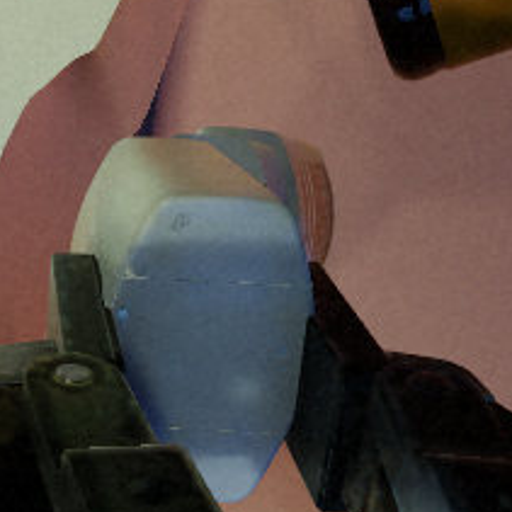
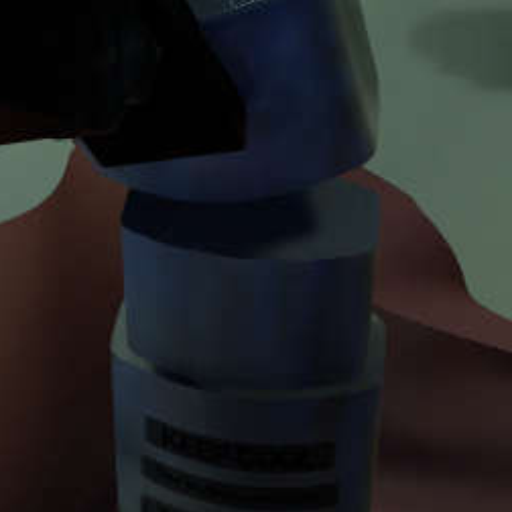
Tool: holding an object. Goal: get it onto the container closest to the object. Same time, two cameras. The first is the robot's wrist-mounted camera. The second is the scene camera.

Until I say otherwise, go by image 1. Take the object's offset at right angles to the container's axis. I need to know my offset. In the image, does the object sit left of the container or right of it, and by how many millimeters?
Left of it, 5 mm
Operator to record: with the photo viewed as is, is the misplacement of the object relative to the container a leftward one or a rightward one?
Leftward
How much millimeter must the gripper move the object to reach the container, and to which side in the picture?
5 mm to the right
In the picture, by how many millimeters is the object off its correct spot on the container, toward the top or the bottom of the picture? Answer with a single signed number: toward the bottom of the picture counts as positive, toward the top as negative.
+3 mm
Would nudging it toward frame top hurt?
No
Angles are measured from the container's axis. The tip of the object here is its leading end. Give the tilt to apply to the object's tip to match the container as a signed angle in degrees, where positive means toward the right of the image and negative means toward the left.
+24°
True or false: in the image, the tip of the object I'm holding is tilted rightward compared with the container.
False
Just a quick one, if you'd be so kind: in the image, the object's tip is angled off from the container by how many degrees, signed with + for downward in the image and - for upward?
-13°
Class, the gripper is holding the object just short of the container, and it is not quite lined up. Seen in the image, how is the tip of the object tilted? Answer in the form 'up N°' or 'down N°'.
up 13°
